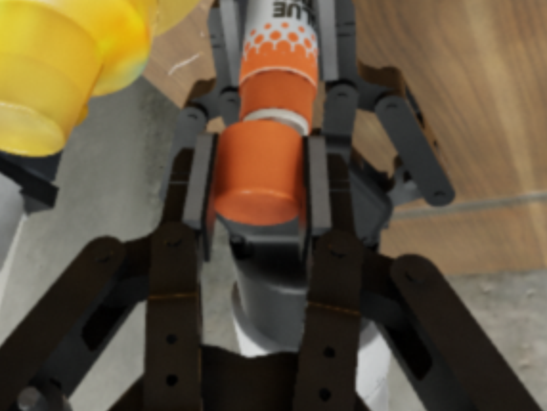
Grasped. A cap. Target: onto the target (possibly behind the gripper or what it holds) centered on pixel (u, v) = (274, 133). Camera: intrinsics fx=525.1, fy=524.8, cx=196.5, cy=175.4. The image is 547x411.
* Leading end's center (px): (260, 141)
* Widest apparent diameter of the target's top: 67 px
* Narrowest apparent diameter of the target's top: 34 px
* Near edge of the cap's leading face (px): (261, 119)
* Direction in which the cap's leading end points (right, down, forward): [0.10, -0.89, 0.43]
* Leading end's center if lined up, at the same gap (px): (273, 149)
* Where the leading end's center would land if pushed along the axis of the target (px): (261, 125)

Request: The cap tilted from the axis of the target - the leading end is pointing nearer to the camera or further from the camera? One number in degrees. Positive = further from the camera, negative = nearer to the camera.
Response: 0

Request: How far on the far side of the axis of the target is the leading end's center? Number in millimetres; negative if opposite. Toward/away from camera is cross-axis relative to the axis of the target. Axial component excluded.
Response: -4.7

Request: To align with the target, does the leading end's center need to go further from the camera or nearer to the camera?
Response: Further
